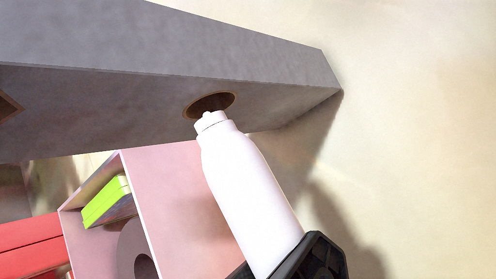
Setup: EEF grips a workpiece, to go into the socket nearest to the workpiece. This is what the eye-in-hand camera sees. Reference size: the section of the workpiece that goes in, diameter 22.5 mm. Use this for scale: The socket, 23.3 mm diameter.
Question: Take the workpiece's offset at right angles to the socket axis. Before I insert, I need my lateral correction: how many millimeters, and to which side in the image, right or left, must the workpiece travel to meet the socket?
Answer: 3.0 mm, right
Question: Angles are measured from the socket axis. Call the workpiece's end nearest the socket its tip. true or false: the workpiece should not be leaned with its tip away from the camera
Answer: false
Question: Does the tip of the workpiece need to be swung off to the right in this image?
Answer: Yes.
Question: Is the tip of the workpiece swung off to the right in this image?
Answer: No.
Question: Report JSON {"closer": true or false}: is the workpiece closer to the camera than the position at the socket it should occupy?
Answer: {"closer": true}
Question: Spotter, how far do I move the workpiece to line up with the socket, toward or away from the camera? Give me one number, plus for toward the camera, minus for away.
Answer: -15.9 mm
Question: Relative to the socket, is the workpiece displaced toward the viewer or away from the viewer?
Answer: Toward the viewer
